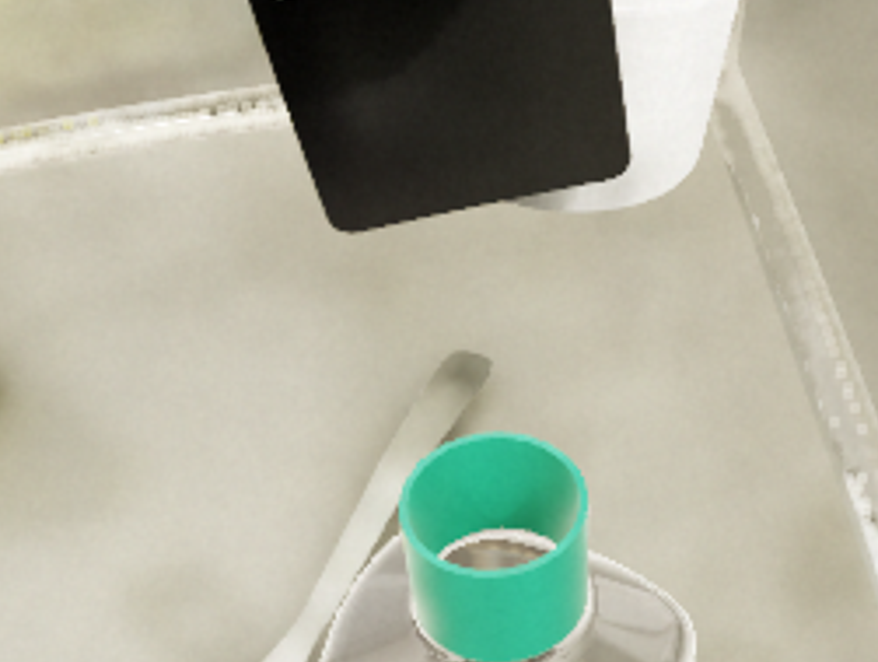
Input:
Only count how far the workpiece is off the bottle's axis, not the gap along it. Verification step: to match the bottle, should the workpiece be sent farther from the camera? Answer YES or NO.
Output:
YES
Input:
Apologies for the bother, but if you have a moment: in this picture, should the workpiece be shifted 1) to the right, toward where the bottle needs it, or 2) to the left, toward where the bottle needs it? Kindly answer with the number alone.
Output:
2
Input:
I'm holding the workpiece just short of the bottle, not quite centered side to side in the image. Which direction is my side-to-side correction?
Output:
Leftward.
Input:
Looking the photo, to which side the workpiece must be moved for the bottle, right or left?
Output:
Left
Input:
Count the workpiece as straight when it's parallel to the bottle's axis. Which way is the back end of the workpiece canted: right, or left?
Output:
It's canted right.
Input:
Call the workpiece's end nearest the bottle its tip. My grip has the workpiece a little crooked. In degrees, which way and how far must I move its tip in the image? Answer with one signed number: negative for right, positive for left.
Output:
-7°
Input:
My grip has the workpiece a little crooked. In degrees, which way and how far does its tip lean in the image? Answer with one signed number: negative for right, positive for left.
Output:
7°
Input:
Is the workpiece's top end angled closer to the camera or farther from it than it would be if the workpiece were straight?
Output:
It's angled closer to the camera.
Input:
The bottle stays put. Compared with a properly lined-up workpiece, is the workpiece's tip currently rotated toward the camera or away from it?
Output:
The tip is rotated 2° away from the camera.
